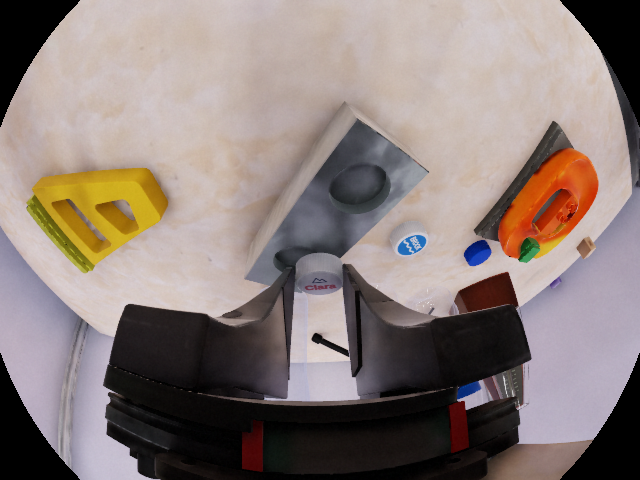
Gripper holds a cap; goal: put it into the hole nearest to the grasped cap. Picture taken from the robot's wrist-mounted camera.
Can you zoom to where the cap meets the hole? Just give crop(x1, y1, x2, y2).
crop(210, 220, 380, 390)
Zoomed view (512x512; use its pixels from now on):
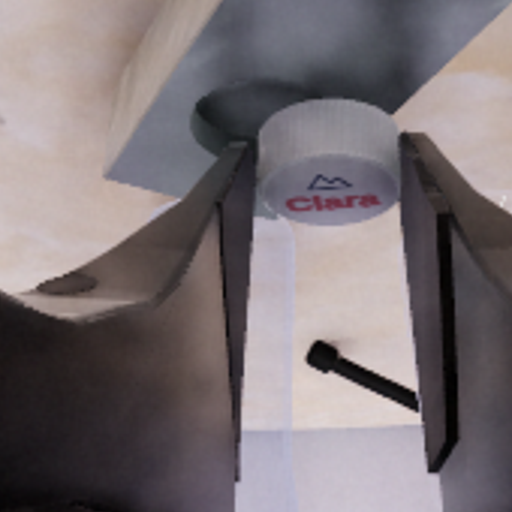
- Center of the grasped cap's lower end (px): (329, 142)
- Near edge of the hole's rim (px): (256, 78)
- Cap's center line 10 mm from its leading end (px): (331, 182)
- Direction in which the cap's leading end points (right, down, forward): [-0.02, -0.75, 0.66]
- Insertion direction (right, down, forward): [-0.09, -0.75, 0.66]
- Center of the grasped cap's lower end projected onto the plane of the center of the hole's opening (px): (328, 126)
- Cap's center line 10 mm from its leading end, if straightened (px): (334, 182)
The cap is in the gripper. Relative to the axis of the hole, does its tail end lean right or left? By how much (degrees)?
4° left
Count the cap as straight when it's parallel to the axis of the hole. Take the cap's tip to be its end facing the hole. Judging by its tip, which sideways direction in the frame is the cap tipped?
Right
